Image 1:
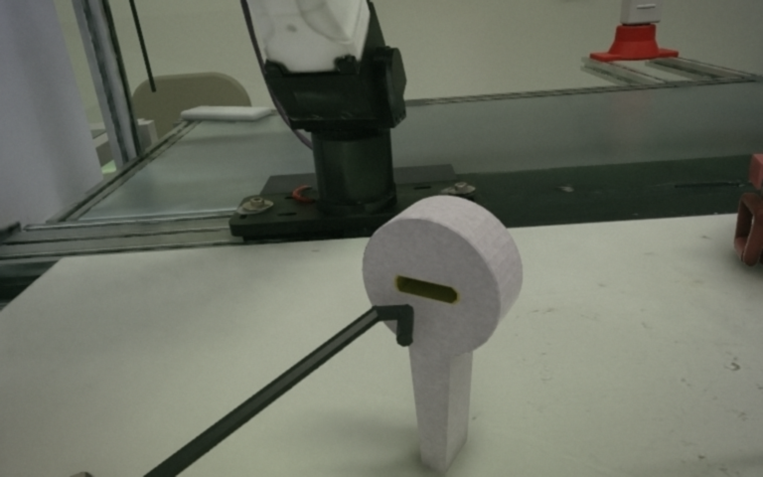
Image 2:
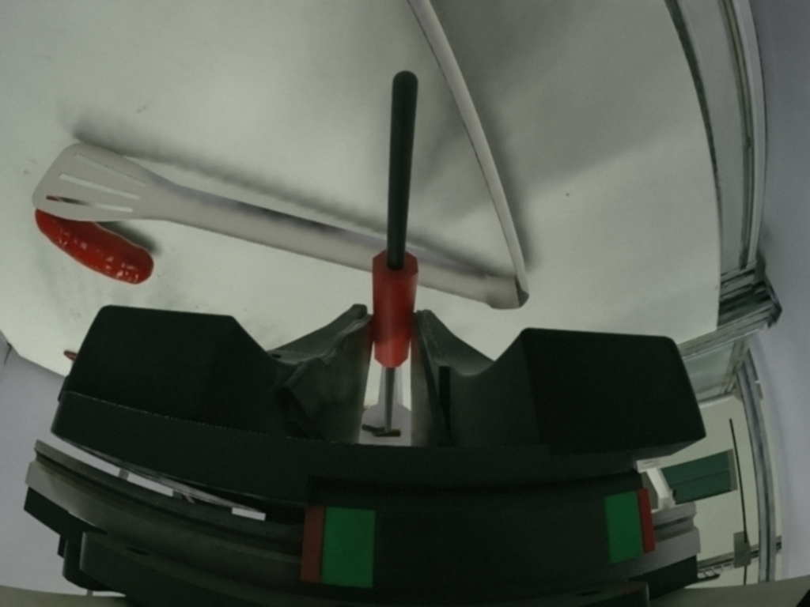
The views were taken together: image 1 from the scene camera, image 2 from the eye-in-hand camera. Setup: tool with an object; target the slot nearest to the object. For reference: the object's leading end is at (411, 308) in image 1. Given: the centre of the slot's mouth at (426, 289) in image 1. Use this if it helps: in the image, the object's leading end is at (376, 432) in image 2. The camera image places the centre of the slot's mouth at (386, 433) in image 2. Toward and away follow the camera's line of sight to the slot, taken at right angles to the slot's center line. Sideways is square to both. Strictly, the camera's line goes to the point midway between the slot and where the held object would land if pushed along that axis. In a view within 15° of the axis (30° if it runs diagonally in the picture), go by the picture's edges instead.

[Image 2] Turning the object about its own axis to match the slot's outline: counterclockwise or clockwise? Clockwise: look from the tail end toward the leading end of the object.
clockwise
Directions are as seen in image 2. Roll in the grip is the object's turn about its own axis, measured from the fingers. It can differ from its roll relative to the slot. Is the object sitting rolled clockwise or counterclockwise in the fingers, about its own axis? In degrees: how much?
5 degrees counterclockwise
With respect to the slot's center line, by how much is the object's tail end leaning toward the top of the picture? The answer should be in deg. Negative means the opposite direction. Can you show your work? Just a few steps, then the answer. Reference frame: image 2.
Leading end at (376, 432)
50 mm back along its center line: (375, 406)
If it were straight, that would be at (354, 417)
The difference has a component of 11.4 px toward the top of the picture
At about 1.61 px/mm, that's 11.4 / 1.61 = 7.1 mm
Its tail end leans asin(7.1 / 50) = 8° that way, so its leading end points toward the bottom of the picture
Answer: 8
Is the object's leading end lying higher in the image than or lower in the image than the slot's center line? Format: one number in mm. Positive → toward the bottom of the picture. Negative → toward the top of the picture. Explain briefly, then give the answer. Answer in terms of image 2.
Leading end at (376, 432), slot at (386, 433)
Gap along the axis ≈ 15.3 mm
Pushed straight in, it lands at (382, 435)
Its miss has a component of 2.6 px toward the bottom of the picture
Scale that way ≈ 1.27 px/mm
Offset = 2.6 / 1.27 = 2.0 mm
Answer: 2.0
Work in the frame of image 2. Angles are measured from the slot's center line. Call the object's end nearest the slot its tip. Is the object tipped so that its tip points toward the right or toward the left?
Its tip points toward the left.
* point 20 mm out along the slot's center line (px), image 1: (395, 319)
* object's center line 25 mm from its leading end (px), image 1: (350, 354)
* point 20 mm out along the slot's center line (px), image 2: (379, 428)
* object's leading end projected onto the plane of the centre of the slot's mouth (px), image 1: (433, 285)
